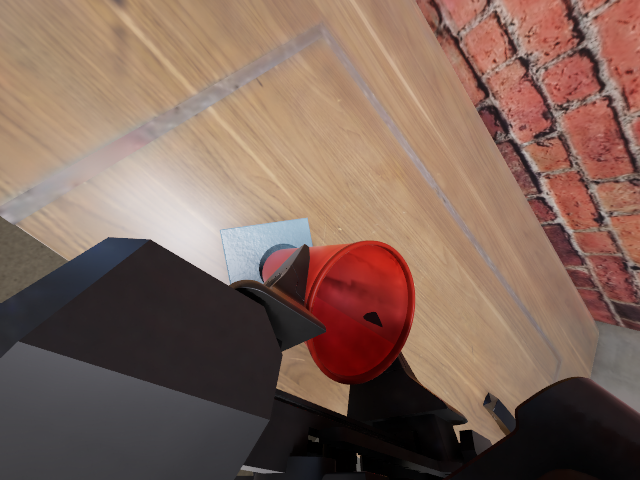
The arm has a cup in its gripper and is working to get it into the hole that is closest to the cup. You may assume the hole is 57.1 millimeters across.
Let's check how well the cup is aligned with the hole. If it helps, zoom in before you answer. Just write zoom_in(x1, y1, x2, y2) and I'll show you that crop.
zoom_in(190, 170, 390, 370)
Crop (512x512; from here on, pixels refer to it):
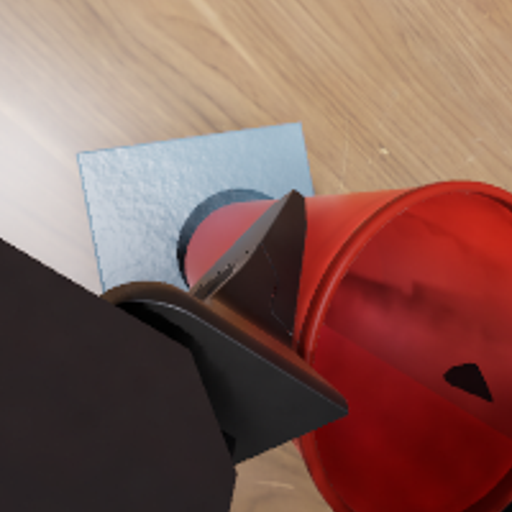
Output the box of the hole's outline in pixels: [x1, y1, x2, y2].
[177, 188, 298, 312]
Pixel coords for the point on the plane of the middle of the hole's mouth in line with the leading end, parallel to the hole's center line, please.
(238, 257)
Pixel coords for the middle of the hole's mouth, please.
(240, 249)
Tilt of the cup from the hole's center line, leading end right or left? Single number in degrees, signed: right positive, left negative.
-6
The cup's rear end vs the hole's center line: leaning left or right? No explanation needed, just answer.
right
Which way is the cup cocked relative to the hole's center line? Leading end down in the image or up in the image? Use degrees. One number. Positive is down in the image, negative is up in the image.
-4
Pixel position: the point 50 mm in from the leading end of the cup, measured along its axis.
(289, 280)
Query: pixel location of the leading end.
(243, 259)
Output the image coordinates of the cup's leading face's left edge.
(184, 262)
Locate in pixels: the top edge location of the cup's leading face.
(245, 201)
